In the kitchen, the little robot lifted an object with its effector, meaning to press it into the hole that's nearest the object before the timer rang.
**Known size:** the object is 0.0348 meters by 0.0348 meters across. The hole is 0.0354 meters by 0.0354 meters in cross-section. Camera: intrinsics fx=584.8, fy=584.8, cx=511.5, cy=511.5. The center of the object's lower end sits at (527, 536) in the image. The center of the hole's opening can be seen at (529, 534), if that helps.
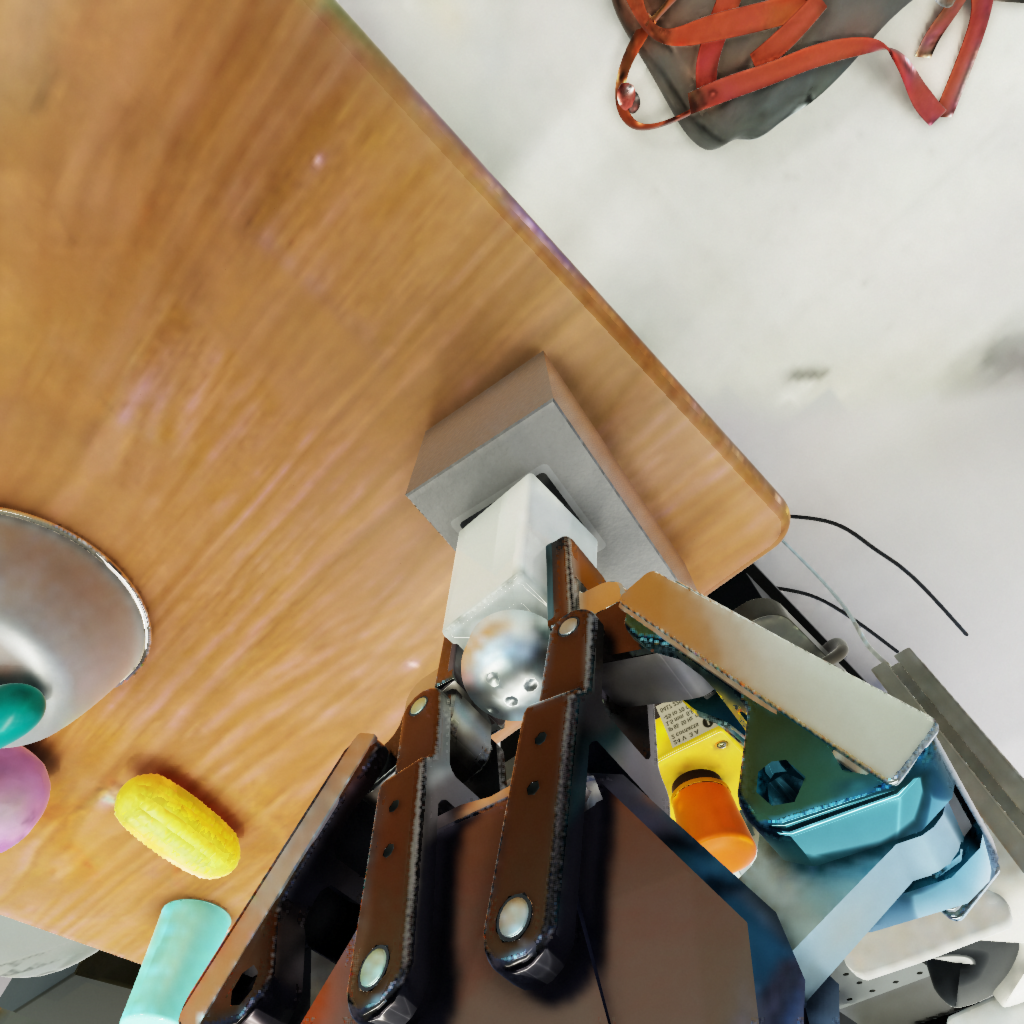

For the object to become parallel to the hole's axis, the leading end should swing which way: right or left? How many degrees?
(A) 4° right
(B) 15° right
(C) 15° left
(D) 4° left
D

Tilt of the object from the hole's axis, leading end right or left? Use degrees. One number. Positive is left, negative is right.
-4

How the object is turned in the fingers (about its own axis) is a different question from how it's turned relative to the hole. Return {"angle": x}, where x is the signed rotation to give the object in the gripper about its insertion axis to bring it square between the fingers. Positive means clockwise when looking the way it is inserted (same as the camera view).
{"angle": 7}

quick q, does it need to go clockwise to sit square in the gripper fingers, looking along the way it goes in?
yes

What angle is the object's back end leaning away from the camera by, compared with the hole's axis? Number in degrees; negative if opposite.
-5

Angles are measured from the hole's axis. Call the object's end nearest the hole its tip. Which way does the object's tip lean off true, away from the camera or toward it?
Away

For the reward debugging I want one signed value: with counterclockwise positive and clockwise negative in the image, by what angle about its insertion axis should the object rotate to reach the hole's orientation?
-9°

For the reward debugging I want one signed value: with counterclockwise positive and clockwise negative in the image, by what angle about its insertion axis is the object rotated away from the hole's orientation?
9°
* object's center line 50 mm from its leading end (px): (518, 622)
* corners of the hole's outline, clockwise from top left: (458, 524), (543, 471), (598, 545), (516, 591)
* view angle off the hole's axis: 32°
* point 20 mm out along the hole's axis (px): (531, 567)
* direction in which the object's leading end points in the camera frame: [0.07, -0.43, 0.90]
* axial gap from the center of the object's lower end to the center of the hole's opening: 2 mm
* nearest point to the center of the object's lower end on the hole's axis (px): (529, 537)
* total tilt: 6°
